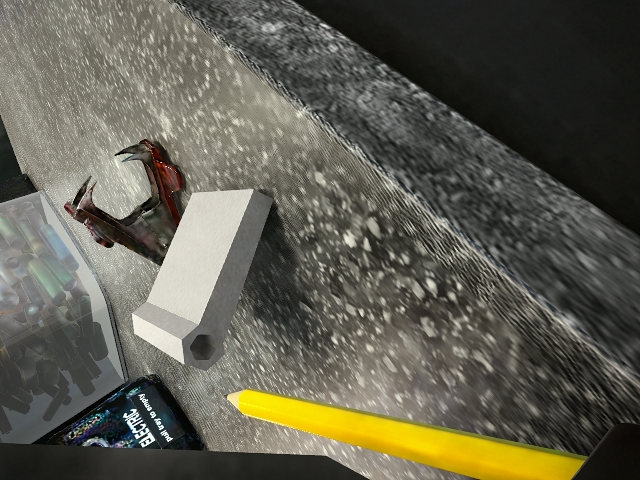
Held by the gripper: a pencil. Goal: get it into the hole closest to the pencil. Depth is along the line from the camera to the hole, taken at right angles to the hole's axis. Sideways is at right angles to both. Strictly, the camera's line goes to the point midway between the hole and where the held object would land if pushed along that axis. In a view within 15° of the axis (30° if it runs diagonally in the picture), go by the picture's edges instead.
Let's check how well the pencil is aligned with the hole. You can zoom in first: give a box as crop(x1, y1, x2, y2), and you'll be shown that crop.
crop(140, 280, 300, 440)
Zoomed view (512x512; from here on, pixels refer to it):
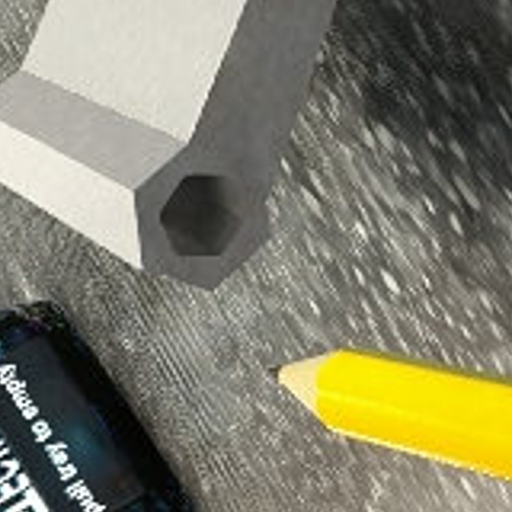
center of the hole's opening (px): (203, 215)
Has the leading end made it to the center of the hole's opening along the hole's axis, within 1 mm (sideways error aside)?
no
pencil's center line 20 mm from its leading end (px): (393, 399)
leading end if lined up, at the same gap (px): (303, 267)
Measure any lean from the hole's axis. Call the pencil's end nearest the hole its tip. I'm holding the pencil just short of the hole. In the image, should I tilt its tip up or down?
Up
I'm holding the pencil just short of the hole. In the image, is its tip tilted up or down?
Down
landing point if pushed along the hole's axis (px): (171, 307)
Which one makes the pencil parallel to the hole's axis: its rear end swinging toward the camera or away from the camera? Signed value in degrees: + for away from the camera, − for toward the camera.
-2
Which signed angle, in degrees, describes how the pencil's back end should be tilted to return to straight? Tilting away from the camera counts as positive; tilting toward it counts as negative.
-2°
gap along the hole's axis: 25.0 mm
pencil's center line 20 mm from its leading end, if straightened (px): (366, 433)
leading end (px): (269, 370)
